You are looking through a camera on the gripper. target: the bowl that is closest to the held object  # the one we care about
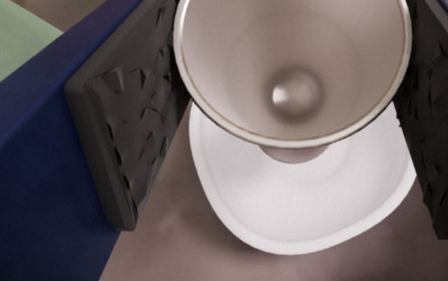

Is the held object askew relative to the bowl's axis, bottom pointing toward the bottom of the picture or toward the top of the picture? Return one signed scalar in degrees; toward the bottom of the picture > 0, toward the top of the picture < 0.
-1.4

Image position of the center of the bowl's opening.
(299, 128)

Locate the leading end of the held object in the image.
(293, 119)

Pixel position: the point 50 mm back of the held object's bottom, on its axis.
(295, 88)

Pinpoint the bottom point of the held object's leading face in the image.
(293, 164)

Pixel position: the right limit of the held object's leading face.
(337, 119)

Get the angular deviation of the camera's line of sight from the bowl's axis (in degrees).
12.1°

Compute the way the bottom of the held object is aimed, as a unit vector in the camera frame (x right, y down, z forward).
[-0.01, 0.26, 0.97]

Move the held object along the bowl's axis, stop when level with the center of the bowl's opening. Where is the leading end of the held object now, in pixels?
(300, 128)

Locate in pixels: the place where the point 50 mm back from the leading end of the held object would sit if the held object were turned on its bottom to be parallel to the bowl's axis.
(269, 84)

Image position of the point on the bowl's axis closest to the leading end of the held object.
(292, 119)

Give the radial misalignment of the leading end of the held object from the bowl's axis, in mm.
0 mm
